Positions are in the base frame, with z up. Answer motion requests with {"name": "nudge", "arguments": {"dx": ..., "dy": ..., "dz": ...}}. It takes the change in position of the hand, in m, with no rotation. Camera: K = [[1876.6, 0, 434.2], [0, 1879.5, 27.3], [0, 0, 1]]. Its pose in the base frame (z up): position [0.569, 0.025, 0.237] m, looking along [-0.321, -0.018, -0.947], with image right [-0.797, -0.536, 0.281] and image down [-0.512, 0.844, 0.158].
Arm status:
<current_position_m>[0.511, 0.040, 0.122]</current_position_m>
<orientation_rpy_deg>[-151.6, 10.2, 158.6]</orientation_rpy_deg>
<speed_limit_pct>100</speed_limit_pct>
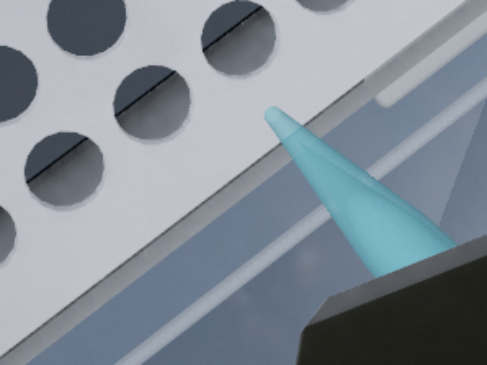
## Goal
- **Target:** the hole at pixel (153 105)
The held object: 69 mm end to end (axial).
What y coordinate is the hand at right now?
0.040 m
